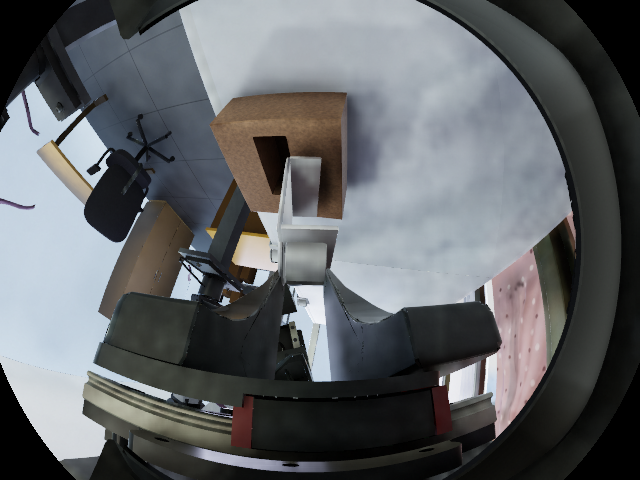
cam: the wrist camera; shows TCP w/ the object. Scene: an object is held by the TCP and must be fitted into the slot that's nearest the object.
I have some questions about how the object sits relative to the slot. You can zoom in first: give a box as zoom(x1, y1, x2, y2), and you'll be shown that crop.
zoom(220, 130, 440, 350)
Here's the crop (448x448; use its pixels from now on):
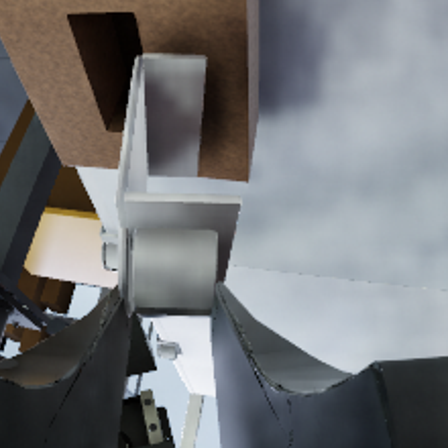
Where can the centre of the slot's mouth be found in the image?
(118, 79)
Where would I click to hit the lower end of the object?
(170, 119)
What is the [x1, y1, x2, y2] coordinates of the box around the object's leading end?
[135, 52, 206, 173]
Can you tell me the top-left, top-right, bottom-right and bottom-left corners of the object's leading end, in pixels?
(135, 52), (206, 53), (197, 173), (142, 171)
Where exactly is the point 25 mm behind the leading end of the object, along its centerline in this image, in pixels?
(167, 171)
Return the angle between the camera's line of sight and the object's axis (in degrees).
44
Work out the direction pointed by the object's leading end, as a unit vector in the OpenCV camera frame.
[-0.01, -0.83, 0.56]
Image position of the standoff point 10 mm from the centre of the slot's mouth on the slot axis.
(110, 98)
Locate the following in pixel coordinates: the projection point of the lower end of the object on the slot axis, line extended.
(111, 95)
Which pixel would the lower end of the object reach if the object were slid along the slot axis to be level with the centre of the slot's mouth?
(174, 103)
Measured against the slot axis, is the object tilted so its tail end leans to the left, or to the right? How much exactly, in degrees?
8° right
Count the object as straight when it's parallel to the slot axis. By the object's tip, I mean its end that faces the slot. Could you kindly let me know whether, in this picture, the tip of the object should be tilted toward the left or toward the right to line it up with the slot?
The tip should be tilted toward the right.
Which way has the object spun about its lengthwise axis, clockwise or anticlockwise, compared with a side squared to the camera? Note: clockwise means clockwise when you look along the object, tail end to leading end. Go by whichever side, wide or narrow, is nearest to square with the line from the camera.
anticlockwise
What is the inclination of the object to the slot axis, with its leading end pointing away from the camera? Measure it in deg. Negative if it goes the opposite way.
8
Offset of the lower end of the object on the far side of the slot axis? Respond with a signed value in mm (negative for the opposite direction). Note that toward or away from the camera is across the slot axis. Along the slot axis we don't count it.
2
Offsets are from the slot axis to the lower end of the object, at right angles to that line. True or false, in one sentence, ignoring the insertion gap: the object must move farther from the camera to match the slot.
False, it must not move farther from the camera.
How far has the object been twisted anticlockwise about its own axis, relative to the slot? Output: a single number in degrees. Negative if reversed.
-7
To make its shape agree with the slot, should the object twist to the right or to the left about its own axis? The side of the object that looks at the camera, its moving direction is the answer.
left
